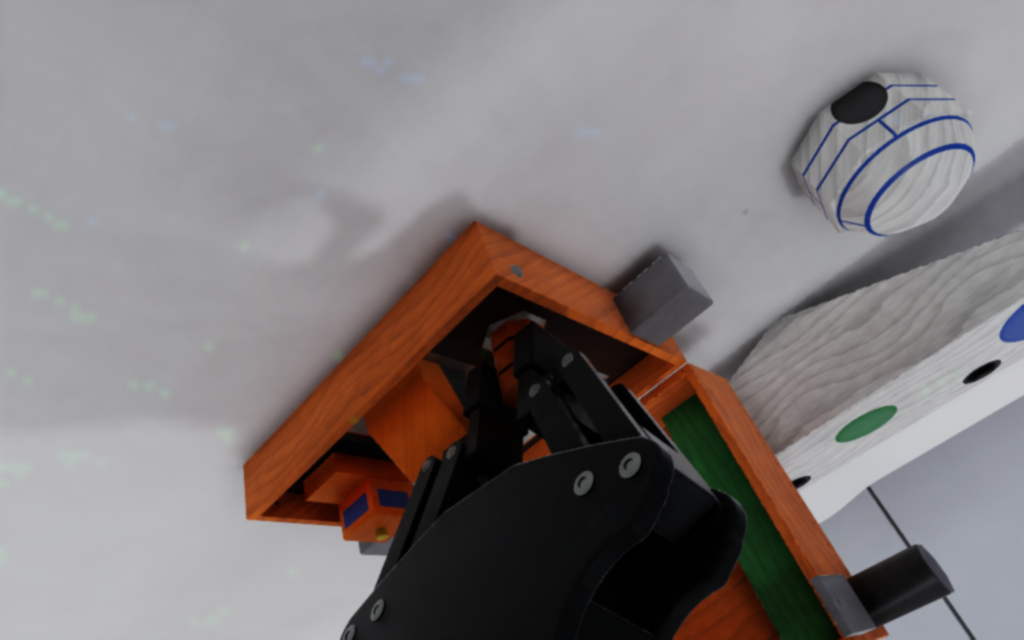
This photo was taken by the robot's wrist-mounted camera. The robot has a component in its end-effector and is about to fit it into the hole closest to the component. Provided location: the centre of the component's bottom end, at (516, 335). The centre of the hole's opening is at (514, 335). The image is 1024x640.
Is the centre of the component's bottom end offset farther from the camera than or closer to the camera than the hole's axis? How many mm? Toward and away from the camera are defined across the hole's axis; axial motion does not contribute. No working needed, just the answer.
1.7 mm closer
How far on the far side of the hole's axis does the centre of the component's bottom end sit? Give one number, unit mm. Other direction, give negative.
-1.7
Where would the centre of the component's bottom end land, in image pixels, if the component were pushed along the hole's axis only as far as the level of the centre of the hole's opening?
(514, 331)
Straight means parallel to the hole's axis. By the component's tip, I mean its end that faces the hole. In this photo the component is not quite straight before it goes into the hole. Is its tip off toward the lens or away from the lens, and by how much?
Away from the lens, 3°
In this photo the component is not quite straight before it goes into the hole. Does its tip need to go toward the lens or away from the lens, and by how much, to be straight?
Toward the lens, 3°
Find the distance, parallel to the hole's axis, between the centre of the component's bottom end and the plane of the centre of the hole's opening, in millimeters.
1.6 mm
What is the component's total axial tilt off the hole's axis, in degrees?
7
